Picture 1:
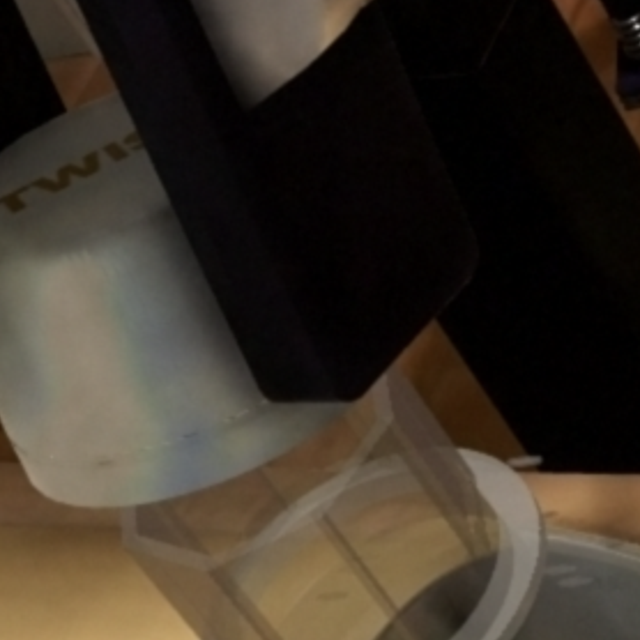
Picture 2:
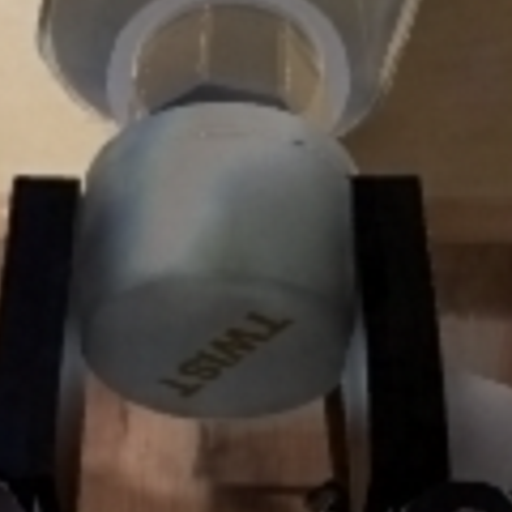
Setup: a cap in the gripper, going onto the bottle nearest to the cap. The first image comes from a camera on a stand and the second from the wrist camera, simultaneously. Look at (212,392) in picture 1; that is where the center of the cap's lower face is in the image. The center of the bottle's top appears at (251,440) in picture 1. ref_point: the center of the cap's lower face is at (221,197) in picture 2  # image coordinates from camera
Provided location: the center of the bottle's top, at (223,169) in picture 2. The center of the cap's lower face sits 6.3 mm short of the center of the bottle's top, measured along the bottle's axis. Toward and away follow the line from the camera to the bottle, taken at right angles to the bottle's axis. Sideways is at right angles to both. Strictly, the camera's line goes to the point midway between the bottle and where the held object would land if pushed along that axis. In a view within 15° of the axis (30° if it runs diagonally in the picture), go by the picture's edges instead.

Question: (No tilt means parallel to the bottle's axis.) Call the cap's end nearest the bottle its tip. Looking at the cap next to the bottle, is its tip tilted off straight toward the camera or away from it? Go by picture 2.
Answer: Its tip is tilted off toward the camera.
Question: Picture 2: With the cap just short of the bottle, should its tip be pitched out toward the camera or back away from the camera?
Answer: Back away from the camera
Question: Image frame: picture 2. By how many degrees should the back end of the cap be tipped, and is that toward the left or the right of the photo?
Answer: 2°, toward the left.
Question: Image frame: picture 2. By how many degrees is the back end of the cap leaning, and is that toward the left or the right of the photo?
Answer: 2°, toward the right.
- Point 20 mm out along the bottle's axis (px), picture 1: (124,274)
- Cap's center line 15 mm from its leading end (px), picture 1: (139,231)
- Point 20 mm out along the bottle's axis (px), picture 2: (218,271)
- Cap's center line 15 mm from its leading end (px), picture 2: (219,304)
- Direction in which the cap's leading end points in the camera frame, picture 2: [0.01, -0.64, 0.77]
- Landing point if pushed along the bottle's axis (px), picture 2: (223,168)
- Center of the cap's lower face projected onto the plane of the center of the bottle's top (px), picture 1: (250,442)
